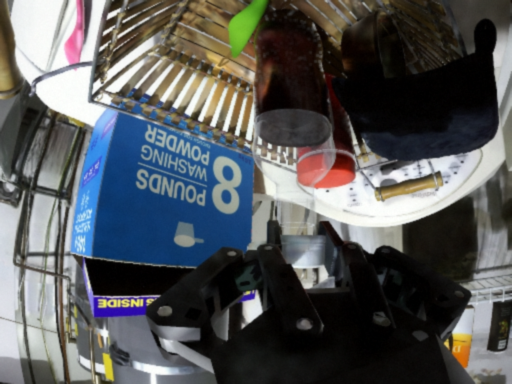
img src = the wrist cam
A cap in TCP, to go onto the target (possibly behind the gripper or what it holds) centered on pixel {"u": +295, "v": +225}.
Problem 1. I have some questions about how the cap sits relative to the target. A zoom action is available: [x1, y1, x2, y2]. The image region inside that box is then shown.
[250, 180, 360, 290]
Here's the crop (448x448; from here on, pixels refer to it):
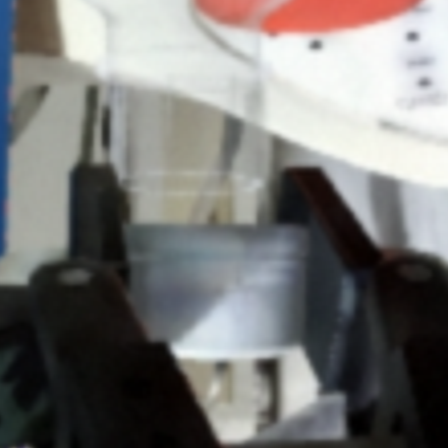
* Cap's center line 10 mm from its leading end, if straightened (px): (207, 290)
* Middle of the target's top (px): (185, 184)
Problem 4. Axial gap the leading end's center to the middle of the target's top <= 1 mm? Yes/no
No
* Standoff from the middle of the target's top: 7.8 mm
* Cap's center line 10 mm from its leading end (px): (207, 290)
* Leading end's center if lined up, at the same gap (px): (184, 230)
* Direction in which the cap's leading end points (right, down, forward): [0.04, -0.98, 0.20]
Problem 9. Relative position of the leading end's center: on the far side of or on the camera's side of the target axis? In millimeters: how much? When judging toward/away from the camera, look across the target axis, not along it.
Hard to tell from this view: somewhere between 17.0 mm to the camera's side and 2.0 mm to the far side. I'd look again from closer, or from another side.
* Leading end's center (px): (209, 226)
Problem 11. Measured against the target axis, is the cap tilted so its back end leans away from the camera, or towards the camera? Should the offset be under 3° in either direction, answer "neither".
Away
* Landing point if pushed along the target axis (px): (210, 177)
